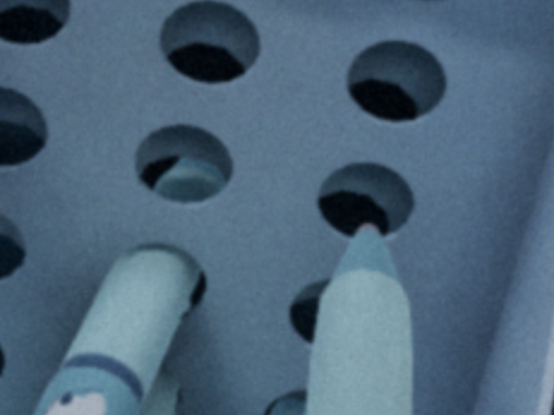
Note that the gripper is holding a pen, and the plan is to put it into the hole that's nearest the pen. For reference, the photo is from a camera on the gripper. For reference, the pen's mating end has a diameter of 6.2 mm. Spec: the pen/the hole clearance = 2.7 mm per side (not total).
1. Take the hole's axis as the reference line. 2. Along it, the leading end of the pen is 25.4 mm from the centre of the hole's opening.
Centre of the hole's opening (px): (396, 83)
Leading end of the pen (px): (368, 231)
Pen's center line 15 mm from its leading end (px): (364, 314)
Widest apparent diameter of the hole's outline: 101 px
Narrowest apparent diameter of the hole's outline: 85 px
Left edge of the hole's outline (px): (346, 80)
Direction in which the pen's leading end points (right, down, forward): [-0.04, -0.48, 0.88]
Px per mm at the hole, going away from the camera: 7.4
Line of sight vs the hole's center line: 30°
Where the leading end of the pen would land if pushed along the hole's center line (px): (376, 111)

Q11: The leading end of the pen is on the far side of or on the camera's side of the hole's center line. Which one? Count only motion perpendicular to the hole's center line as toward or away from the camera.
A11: Far side

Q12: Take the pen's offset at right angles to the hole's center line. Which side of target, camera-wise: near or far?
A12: Far.

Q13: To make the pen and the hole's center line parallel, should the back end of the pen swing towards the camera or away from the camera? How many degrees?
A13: 1° towards
